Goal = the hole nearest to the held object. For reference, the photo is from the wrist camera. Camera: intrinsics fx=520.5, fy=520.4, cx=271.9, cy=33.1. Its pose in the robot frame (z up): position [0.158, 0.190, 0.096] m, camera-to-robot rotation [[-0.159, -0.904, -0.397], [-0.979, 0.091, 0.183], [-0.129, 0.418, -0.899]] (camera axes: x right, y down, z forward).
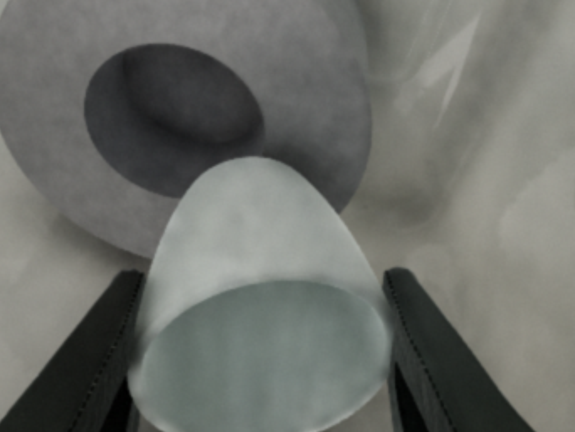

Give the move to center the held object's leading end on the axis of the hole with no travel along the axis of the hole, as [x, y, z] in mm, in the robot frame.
[18.5, 14.5, 0.0]

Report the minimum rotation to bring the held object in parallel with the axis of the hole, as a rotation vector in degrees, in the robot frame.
[-15, 3, 0]

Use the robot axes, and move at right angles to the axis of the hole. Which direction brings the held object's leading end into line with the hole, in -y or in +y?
+y

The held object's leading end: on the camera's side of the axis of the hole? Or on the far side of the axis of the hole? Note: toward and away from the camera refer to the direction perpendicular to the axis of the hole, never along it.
Far side

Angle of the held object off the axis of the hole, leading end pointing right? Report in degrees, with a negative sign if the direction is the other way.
-14

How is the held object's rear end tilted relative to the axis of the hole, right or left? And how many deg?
14° right

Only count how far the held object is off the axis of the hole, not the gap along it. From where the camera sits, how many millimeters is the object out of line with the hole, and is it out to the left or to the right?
21.5 mm, to the right

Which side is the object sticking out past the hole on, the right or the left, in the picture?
right
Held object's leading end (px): x=246, y=203
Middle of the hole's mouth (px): x=173, y=126
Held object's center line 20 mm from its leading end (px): x=256, y=278
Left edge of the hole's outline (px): x=85, y=95
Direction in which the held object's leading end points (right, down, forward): [-0.14, -0.42, 0.90]
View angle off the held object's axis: 43°
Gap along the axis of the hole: 4.9 mm
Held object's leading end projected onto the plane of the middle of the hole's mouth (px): x=250, y=188
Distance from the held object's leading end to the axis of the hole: 23.5 mm
